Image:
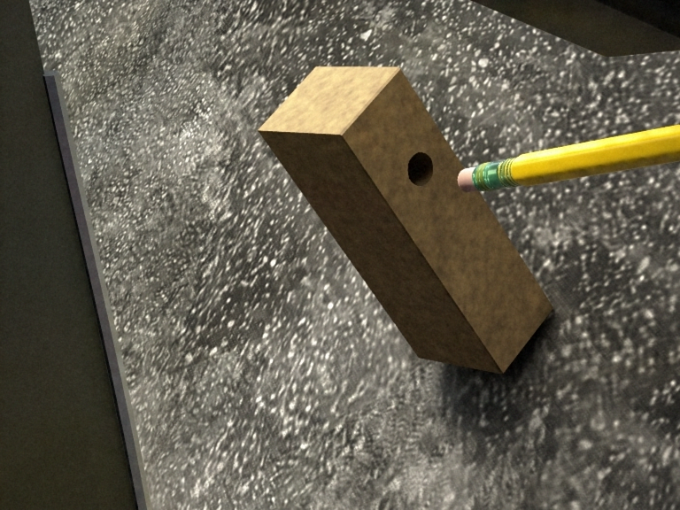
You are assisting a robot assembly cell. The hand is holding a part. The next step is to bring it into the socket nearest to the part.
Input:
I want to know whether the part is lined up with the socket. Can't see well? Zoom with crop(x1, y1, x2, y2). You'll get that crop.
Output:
crop(380, 120, 560, 300)
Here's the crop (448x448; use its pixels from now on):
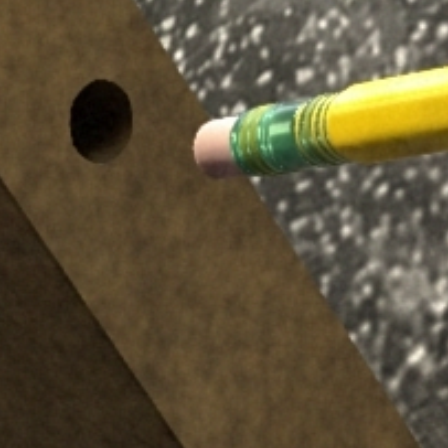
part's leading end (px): (214, 150)
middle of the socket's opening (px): (101, 121)
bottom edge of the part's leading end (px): (214, 180)
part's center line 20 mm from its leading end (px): (331, 129)
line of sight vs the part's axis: 36 degrees
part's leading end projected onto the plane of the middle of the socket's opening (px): (114, 143)
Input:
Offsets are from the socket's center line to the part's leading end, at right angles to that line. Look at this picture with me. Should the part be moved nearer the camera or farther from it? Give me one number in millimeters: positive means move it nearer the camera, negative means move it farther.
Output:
+2 mm
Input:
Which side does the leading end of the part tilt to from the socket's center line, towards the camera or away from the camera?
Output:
away
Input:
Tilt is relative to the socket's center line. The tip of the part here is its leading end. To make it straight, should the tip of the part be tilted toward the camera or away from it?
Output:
The tip should be tilted 7° toward the camera.
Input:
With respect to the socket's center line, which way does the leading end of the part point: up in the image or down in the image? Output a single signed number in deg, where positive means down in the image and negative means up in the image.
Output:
9
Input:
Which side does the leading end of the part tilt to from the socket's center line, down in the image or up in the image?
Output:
down
